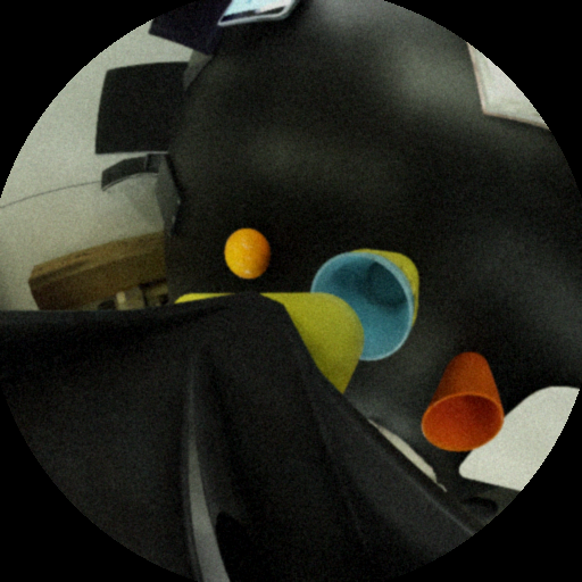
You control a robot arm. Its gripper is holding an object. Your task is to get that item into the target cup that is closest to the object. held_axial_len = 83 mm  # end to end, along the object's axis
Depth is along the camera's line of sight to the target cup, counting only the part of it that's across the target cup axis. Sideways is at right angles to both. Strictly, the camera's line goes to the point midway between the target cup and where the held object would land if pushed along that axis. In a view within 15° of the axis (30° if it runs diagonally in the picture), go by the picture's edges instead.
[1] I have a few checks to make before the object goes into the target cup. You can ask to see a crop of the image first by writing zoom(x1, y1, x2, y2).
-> zoom(240, 200, 470, 430)
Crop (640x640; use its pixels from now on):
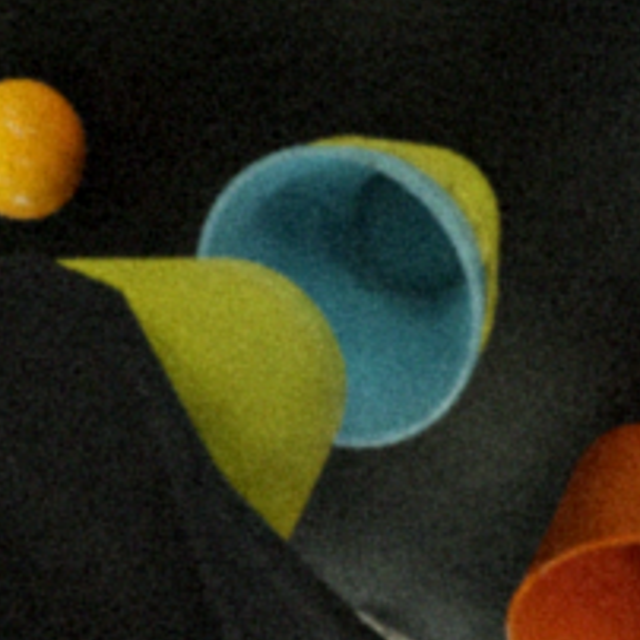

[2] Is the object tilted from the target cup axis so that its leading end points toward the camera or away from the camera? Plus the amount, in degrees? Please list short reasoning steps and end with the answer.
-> If it were straight, the object would be seen about 44° from end-on
It's seen about 34° from end-on
Its tail end leans 44 - 34 = 10° toward the camera, so its leading end points away from the camera
Answer: Away, 10°

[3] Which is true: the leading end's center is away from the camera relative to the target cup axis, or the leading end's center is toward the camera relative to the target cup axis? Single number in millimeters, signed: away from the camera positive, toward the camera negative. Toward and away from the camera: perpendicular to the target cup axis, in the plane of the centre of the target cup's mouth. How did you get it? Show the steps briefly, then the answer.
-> Leading end at (234, 375), target cup at (324, 308)
Gap along the axis ≈ 22.8 mm
Pushed straight in, it lands at (283, 338)
Its miss has a component of 50.6 px away from the camera
Scale that way ≈ 3.25 px/mm
Offset = 50.6 / 3.25 = 15.6 mm
Answer: 15.6

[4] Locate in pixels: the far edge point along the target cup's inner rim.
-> (237, 376)

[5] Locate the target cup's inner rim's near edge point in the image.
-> (435, 214)

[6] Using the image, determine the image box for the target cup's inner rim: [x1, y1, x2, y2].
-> [204, 156, 471, 440]

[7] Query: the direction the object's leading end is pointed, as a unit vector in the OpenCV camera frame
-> [0.60, -0.14, 0.79]

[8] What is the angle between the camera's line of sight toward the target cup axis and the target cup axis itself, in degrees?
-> 33°

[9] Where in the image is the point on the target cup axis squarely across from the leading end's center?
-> (278, 345)
